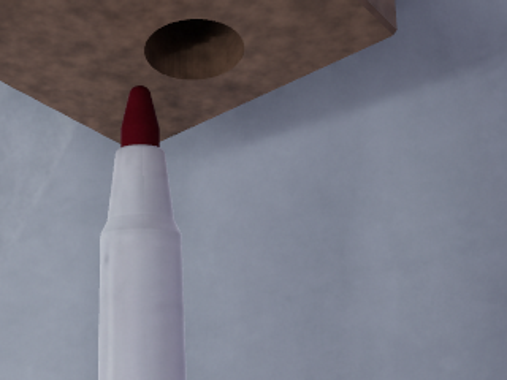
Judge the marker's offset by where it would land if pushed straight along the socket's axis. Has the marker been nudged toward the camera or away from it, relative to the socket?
Away from it
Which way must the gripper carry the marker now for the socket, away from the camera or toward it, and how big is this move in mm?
Toward the camera, 1.6 mm.
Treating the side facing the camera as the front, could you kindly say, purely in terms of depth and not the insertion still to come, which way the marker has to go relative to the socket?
Toward the front
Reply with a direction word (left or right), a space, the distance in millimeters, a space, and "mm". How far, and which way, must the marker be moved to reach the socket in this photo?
right 5.3 mm
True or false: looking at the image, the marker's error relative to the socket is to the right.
False
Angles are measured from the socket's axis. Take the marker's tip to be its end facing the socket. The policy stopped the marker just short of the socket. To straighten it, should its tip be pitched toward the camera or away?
Its tip should be pitched away from the camera.
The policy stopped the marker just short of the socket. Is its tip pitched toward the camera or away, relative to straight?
Its tip is pitched toward the camera.
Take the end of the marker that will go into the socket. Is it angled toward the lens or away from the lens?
Toward the lens
